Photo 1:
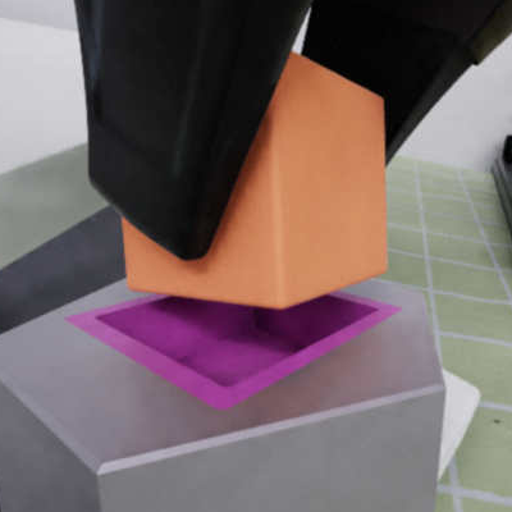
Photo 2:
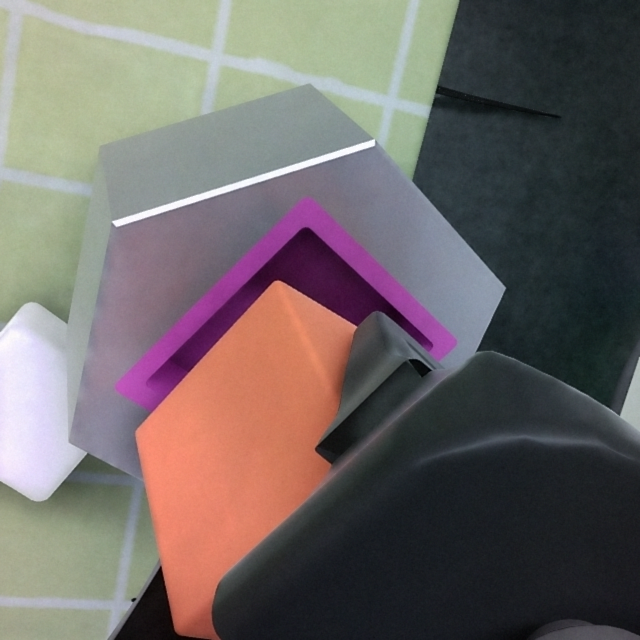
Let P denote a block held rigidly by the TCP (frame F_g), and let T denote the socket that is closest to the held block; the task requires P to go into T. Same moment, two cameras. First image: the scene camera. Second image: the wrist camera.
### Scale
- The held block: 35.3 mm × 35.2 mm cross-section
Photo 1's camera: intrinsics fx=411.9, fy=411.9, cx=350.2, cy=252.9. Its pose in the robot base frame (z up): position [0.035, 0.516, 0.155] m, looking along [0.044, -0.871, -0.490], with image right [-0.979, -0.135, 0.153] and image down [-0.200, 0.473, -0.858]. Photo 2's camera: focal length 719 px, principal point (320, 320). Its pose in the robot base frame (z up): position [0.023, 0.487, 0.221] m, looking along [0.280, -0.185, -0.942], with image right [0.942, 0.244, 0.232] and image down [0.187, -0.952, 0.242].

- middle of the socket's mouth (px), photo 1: (244, 312)
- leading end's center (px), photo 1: (268, 282)
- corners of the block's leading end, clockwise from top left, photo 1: (125, 292), (260, 265), (389, 273), (282, 312)
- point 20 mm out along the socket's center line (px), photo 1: (242, 207)
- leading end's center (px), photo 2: (281, 393)
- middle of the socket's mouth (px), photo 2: (297, 363)
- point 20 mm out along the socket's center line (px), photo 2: (333, 437)
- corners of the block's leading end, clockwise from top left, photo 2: (275, 274), (416, 360), (286, 484), (131, 431)
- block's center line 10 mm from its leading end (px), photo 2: (299, 437)
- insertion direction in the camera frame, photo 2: [-0.30, -0.51, 0.81]
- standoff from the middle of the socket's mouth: 0.55 cm
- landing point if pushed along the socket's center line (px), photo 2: (273, 375)
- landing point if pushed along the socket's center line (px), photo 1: (268, 309)

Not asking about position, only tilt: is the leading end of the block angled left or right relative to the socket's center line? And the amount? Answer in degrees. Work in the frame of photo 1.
right, 2 degrees

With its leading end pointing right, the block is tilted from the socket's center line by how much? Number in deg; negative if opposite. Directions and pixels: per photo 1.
2

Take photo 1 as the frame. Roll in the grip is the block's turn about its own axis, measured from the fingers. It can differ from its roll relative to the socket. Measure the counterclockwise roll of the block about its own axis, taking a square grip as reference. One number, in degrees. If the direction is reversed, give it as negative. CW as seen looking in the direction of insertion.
0

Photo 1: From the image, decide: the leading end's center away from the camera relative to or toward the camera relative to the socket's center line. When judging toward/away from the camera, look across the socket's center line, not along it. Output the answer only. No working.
away

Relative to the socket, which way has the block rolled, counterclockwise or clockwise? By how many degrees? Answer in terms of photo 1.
counterclockwise, 6 degrees

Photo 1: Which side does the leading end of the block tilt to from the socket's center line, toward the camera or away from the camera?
toward

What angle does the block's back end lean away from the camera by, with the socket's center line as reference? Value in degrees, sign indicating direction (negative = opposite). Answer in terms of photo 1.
8
